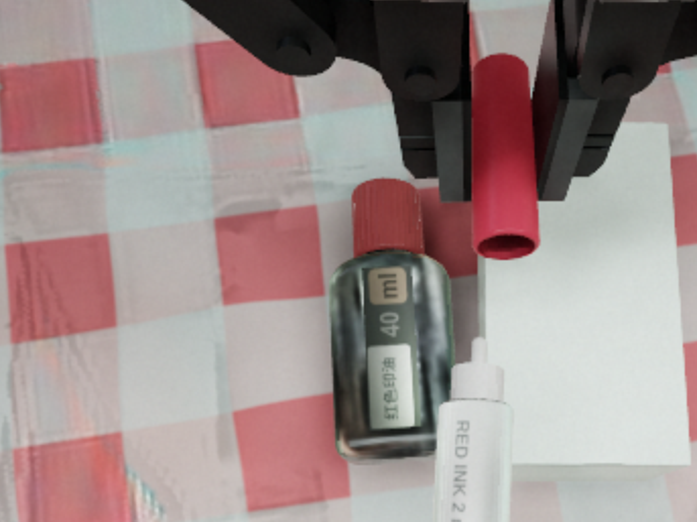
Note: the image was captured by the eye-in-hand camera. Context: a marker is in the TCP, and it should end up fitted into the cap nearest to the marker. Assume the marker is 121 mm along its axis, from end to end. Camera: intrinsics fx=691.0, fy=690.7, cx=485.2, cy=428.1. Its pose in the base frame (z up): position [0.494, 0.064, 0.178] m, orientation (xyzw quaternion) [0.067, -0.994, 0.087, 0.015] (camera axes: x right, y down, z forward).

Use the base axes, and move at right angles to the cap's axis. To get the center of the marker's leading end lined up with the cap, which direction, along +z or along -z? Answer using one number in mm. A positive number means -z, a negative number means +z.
0.0

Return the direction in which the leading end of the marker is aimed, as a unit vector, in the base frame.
[0.08, -1.00, -0.02]

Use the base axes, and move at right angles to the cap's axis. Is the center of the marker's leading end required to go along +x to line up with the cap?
no

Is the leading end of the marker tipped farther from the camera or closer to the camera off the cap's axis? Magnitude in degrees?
1.2° farther

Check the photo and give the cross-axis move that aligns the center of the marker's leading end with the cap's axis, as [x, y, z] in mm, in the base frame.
[-6.0, -1.0, 0.0]
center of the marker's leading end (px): (479, 337)
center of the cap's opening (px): (506, 247)
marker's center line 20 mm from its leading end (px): (475, 434)
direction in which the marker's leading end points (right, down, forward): [0.05, -0.98, 0.19]
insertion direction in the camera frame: [-0.03, -0.99, 0.17]
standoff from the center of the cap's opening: 19.1 mm
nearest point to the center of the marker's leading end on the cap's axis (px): (509, 336)
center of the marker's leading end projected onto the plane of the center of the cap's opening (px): (477, 247)
